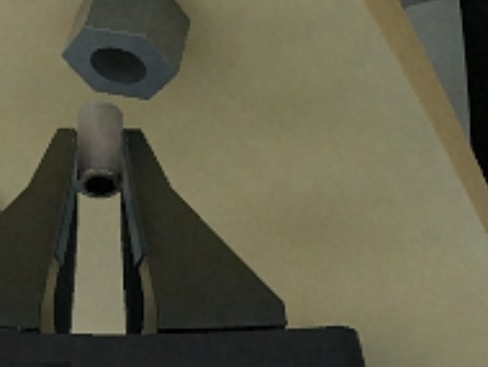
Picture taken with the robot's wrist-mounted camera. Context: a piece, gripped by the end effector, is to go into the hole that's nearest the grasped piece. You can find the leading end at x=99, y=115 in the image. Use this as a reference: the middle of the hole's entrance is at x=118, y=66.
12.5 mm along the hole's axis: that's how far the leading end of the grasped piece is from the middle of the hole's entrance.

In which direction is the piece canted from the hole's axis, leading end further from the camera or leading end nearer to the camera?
Further
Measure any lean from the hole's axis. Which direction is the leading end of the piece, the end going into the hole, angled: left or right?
left
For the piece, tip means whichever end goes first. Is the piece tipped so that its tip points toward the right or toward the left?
Its tip points toward the left.
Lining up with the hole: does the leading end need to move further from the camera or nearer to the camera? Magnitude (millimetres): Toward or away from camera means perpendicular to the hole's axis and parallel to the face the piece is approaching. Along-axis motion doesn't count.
5.7 mm nearer
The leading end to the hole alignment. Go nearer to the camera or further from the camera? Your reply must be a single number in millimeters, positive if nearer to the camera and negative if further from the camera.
+5.7
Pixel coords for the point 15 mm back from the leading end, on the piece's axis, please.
x=99, y=160
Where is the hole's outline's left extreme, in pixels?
x=90, y=57
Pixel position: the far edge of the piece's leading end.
x=96, y=130
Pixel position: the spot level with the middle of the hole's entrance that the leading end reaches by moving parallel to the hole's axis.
x=111, y=77
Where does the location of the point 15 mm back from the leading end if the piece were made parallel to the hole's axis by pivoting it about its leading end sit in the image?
x=84, y=164
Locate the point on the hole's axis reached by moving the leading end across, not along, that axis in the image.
x=105, y=104
